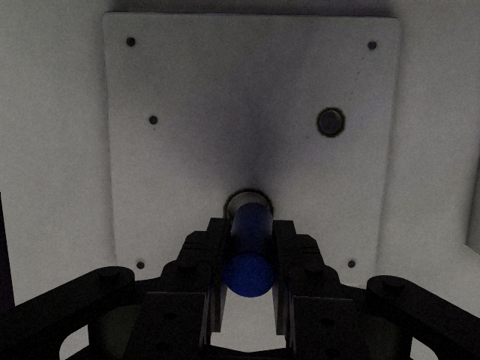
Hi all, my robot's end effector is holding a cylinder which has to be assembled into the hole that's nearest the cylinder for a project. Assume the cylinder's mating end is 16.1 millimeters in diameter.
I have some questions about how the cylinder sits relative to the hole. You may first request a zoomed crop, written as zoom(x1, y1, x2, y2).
zoom(190, 190, 310, 310)
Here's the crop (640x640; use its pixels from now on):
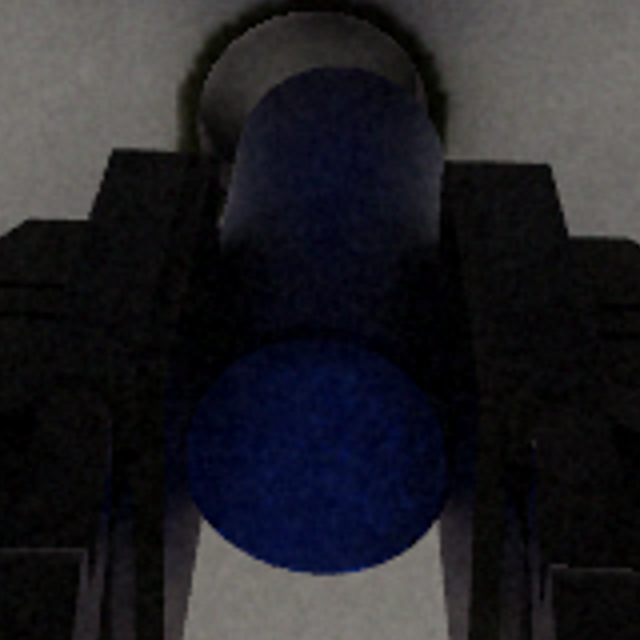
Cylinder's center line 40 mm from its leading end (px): [324, 388]
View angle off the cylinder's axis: 20°
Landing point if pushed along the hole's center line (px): [337, 146]

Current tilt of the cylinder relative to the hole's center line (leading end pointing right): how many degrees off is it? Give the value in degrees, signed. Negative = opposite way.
5

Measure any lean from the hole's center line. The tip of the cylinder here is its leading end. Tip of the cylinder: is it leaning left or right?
Right.
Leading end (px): [340, 162]

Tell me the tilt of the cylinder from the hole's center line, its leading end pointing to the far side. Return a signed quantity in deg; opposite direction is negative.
2
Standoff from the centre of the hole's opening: 3.4 mm

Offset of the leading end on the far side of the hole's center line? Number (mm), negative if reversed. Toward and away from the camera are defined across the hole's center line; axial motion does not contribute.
2.4

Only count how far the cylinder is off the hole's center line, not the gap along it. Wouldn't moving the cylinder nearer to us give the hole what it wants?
Yes
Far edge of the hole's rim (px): [333, 229]
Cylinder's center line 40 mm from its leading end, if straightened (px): [388, 397]
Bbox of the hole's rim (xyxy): [198, 12, 427, 230]
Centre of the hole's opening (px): [312, 122]
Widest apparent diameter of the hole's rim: 232 px
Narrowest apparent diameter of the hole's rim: 215 px

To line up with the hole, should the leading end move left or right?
Left

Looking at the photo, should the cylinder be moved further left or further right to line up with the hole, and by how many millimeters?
Further left, 1.5 mm
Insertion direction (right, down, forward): [-0.04, -0.27, 0.96]

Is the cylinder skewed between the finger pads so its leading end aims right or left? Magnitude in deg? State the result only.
Right, 1°
